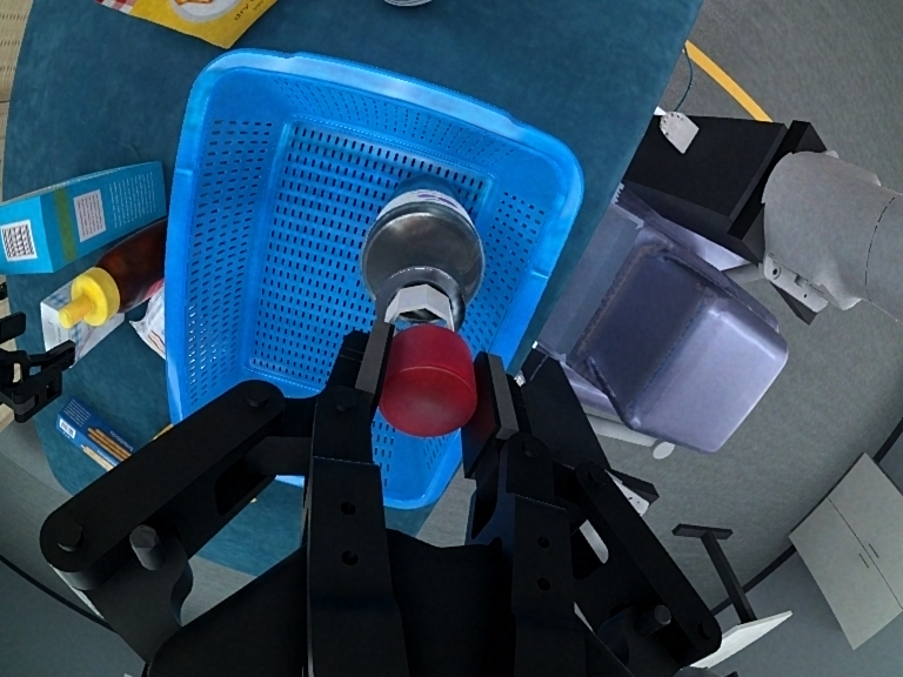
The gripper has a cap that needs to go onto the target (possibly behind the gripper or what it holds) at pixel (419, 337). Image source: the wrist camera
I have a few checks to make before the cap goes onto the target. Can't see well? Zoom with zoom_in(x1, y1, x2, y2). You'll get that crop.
zoom_in(370, 260, 530, 420)
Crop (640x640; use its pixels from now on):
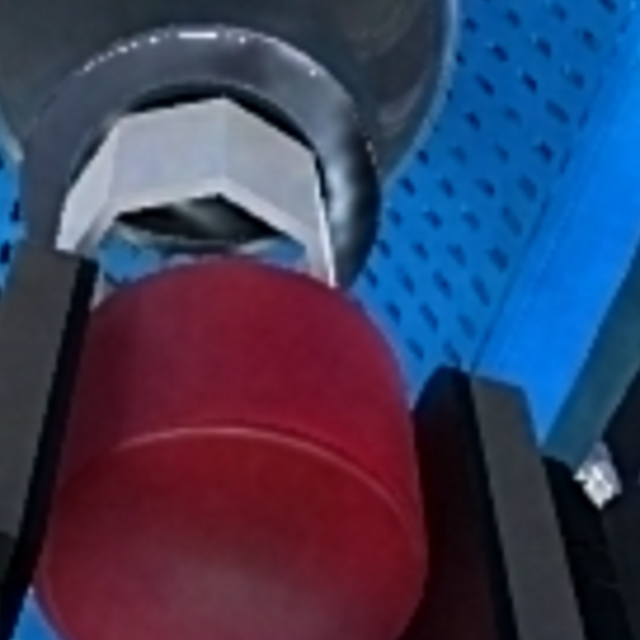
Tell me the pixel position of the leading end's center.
(228, 413)
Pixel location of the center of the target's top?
(195, 310)
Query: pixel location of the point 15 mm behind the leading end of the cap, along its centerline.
(226, 530)
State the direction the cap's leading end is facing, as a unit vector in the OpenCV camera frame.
[-0.04, -0.54, 0.84]
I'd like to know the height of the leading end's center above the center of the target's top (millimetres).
3.5
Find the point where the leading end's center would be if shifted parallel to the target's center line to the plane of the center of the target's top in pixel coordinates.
(228, 390)
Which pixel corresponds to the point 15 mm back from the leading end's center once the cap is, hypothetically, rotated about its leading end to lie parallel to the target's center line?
(229, 519)
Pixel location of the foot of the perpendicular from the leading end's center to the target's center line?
(194, 331)
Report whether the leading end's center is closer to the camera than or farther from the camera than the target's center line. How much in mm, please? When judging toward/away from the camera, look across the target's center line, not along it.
7.6 mm farther
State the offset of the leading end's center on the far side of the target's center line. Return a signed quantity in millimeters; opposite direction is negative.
7.6
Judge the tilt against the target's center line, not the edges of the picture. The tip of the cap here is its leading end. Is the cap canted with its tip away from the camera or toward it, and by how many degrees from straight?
Tip toward the camera, 4°
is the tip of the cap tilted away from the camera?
no
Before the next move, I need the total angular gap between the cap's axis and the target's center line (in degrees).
4
